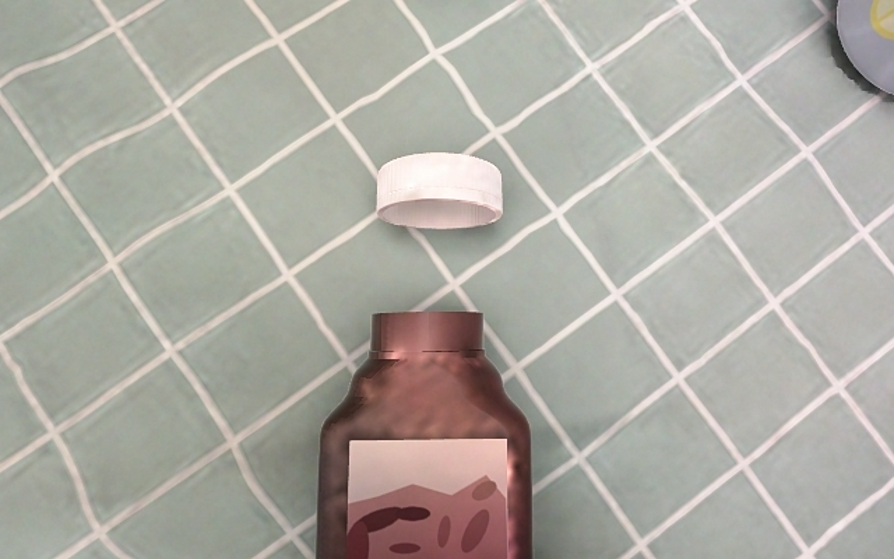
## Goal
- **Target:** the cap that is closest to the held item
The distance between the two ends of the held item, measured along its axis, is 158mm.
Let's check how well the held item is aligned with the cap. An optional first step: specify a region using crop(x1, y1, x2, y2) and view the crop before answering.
crop(250, 59, 750, 559)
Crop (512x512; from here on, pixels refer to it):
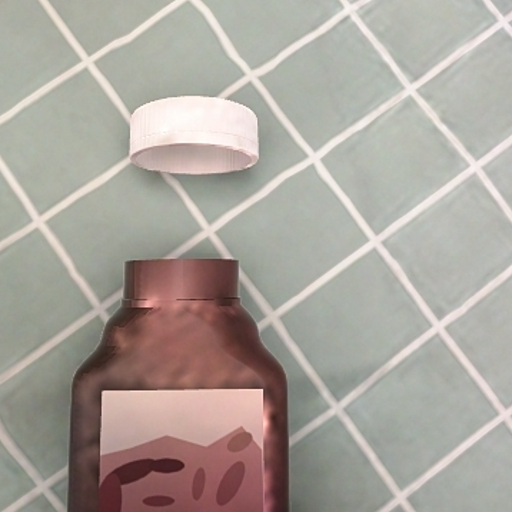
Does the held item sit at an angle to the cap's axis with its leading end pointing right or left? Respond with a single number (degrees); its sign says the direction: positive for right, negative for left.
-1
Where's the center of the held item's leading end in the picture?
[181, 260]
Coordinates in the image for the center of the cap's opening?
[194, 161]
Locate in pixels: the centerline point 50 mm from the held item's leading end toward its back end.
[182, 425]
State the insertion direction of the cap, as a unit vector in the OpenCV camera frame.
[0.01, -1.00, 0.10]
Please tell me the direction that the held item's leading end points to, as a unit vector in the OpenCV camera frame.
[-0.01, -0.99, 0.12]
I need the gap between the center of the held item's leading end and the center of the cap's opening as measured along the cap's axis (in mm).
32 mm
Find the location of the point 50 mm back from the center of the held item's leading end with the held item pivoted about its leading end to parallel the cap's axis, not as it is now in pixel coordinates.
[180, 424]
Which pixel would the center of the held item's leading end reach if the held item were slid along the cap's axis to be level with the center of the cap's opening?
[182, 162]
